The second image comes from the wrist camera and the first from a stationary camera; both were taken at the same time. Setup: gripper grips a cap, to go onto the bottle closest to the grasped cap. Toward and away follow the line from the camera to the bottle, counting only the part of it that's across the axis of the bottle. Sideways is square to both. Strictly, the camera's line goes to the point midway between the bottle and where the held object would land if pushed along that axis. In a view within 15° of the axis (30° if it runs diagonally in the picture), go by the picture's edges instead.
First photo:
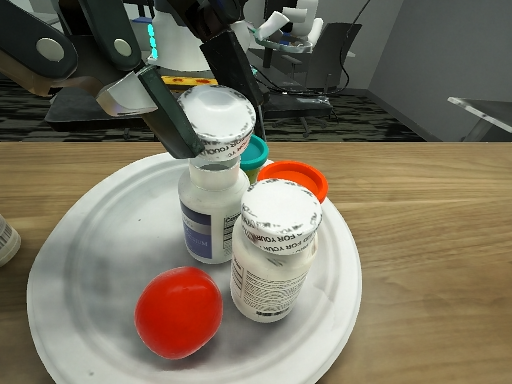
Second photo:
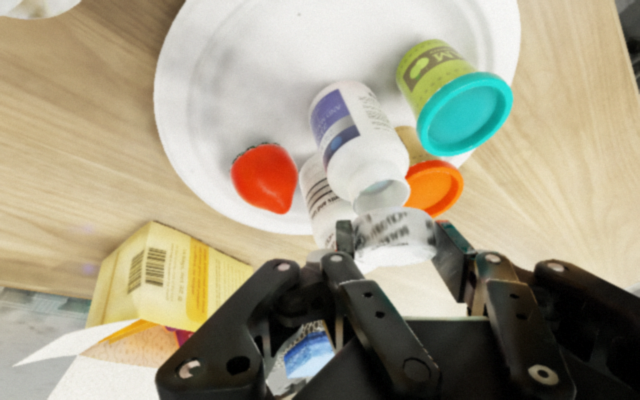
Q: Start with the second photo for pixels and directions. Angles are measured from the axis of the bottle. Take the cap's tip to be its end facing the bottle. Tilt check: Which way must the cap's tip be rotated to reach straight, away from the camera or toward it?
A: The tip must be rotated 11° away from the camera.

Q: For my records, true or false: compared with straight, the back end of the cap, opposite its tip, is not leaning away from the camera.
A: False

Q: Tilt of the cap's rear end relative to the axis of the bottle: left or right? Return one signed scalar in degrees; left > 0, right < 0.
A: 17

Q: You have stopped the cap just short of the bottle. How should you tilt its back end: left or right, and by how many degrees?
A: Right, 17°

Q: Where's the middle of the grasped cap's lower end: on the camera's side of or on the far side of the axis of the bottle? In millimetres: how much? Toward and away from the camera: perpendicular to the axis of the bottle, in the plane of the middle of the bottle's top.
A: 0.2 mm to the far side
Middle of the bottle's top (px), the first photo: (214, 156)
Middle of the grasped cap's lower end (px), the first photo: (214, 134)
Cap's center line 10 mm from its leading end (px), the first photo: (215, 121)
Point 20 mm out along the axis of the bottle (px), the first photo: (214, 124)
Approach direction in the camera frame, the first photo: [-0.11, 0.74, 0.66]
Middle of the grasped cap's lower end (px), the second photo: (391, 221)
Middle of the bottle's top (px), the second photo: (381, 199)
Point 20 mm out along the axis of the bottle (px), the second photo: (395, 230)
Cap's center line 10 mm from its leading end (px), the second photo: (392, 241)
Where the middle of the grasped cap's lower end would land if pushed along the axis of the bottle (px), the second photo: (381, 199)
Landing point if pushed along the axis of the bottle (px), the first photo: (214, 156)

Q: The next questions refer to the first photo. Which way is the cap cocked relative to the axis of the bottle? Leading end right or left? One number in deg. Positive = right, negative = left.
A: -4

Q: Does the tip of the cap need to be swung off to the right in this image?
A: Yes.
